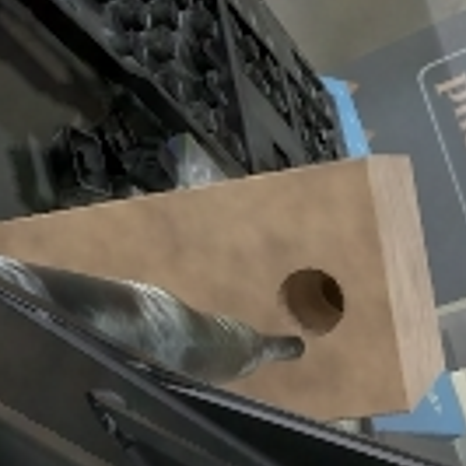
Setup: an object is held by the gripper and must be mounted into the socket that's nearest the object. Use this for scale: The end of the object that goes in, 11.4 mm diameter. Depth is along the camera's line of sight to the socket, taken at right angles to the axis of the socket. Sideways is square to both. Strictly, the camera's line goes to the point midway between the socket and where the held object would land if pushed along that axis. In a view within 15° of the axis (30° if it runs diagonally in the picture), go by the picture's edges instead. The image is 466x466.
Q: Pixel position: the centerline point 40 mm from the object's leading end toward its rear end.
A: (184, 351)
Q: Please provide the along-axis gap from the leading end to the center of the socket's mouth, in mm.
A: 14.6 mm
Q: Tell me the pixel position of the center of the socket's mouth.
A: (310, 303)
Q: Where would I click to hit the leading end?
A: (293, 347)
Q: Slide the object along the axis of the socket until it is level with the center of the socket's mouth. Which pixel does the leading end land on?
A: (313, 334)
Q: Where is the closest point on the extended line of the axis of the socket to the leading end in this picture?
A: (289, 313)
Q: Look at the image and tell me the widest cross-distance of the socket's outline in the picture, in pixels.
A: 71 px
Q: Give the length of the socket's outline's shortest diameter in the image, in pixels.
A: 66 px
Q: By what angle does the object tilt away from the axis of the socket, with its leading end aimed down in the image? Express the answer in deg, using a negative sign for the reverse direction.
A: +10
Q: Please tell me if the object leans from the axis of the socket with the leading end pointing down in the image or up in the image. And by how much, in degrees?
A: Down, 10 degrees
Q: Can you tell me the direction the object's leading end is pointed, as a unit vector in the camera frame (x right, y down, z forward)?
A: [0.41, 0.09, 0.91]
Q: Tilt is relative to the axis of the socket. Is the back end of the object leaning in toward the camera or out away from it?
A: away
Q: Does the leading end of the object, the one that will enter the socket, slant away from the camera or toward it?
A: toward
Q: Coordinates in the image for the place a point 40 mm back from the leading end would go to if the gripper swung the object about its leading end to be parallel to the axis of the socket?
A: (217, 393)
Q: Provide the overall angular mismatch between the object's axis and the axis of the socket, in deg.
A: 11 degrees
